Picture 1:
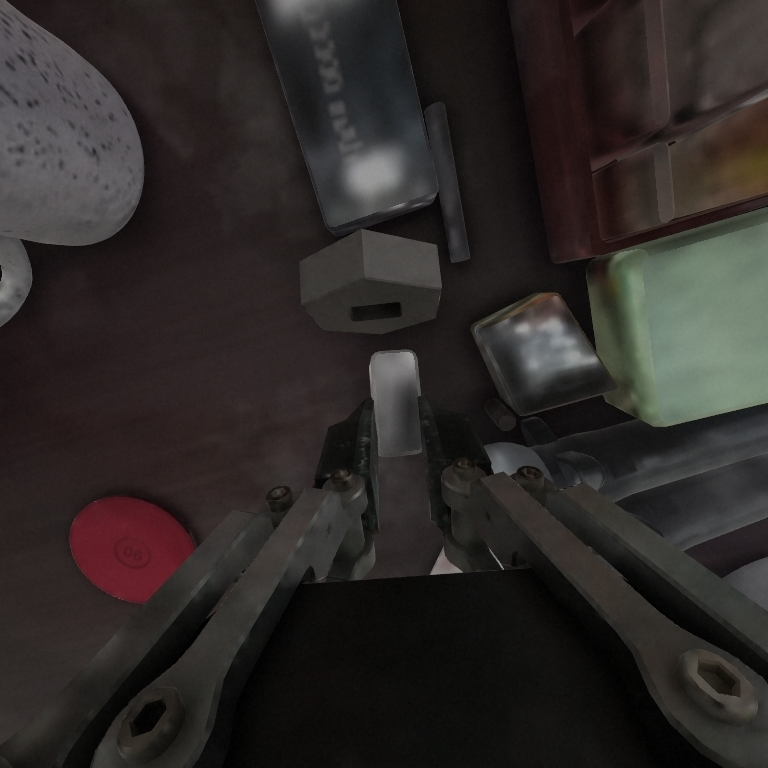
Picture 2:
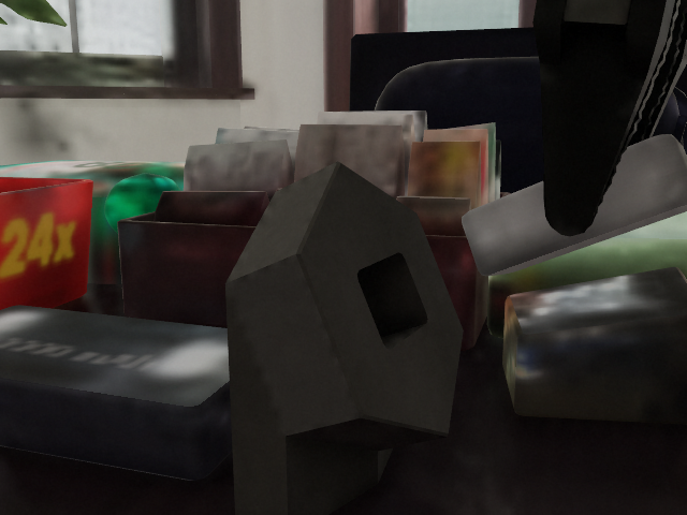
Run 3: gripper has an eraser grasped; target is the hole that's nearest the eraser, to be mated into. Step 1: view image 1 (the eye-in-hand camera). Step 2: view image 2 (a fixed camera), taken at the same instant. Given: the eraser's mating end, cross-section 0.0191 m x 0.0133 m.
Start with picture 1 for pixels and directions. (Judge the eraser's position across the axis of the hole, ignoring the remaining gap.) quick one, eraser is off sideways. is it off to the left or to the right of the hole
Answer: to the right
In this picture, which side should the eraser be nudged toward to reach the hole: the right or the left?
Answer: It should be nudged toward the left.
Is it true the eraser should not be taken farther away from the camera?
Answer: No
